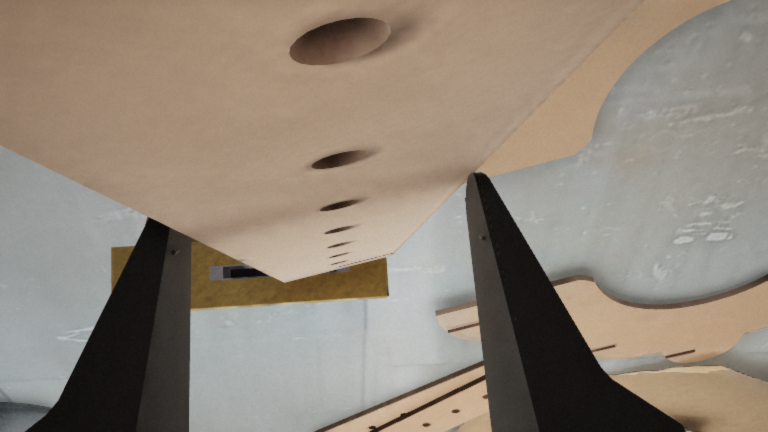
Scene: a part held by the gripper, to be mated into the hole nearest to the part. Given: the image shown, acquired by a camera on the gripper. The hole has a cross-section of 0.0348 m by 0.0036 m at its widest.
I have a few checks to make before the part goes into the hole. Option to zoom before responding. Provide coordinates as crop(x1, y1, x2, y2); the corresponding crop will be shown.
crop(160, 32, 560, 432)
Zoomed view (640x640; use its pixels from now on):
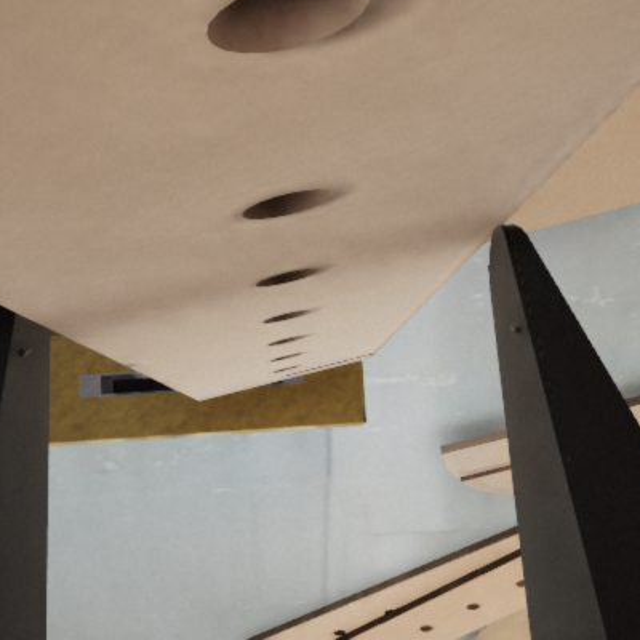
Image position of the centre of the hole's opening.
(192, 379)
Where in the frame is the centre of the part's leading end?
(284, 371)
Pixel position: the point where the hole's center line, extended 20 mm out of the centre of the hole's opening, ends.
(178, 371)
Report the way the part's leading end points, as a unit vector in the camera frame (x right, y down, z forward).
[-0.07, 0.14, 0.99]
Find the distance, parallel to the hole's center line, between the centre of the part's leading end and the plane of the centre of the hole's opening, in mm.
Hard to tell from nearly end-on: about 0 to 19 mm. A look from the side would help.
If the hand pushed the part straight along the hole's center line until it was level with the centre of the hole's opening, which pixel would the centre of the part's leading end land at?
(284, 372)
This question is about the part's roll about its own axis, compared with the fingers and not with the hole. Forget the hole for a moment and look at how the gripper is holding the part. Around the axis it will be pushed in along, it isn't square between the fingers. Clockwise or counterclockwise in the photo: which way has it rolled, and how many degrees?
counterclockwise, 11.1 degrees
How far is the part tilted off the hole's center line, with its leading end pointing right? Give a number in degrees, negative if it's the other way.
-1.4
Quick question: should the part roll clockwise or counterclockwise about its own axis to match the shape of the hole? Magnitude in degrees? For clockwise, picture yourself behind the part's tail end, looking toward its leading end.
10.5° clockwise
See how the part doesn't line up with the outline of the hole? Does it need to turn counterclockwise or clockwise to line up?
clockwise
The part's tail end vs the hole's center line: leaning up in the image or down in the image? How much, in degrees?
0.4° down
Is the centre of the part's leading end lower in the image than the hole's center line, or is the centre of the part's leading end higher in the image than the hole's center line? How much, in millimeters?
1.5 mm higher
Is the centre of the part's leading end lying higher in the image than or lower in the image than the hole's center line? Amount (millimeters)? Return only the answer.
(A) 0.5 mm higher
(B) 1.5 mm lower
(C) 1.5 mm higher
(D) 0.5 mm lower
C
